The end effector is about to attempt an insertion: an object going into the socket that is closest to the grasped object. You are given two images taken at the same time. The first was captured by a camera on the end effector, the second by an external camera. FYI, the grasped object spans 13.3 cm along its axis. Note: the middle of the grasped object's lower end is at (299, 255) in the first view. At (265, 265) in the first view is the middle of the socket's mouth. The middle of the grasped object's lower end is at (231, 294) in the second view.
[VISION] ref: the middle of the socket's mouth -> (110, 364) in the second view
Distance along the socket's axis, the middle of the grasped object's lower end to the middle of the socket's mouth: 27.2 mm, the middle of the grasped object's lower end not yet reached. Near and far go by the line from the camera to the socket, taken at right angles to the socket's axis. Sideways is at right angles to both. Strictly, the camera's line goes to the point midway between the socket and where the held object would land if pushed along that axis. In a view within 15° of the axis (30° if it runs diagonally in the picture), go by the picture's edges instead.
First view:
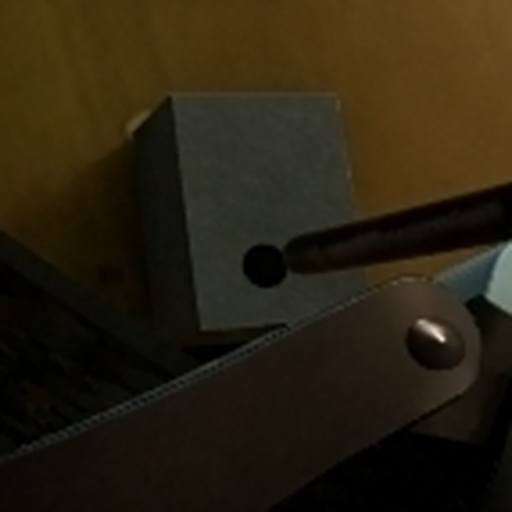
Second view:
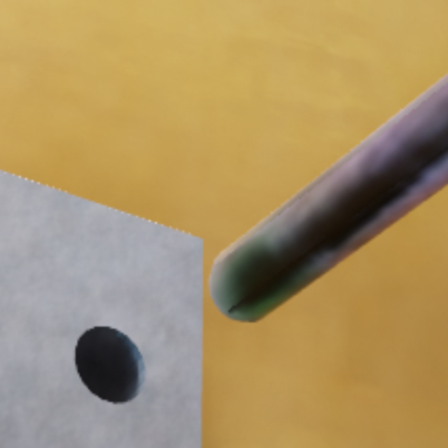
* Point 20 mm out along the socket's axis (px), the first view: (299, 248)
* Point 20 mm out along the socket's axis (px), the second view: (181, 291)
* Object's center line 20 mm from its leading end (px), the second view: (337, 214)
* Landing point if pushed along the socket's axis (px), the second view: (128, 394)
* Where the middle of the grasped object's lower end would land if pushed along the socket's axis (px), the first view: (252, 279)
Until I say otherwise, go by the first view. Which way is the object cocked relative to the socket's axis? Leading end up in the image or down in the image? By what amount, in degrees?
6.6° up
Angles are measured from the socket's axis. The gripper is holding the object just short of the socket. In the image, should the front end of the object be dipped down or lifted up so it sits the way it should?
down
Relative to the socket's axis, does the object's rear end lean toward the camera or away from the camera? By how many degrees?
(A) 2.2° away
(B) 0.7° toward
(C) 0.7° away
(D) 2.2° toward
D
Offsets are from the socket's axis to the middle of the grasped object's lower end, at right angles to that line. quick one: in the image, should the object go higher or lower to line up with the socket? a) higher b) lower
a
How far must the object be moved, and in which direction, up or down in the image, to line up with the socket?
1 mm up
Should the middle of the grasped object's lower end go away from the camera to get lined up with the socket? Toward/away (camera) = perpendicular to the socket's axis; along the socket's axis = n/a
Yes
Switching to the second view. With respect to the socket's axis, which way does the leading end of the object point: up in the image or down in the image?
Up
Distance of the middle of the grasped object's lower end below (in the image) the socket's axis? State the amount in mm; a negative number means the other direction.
4
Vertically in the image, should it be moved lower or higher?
Higher
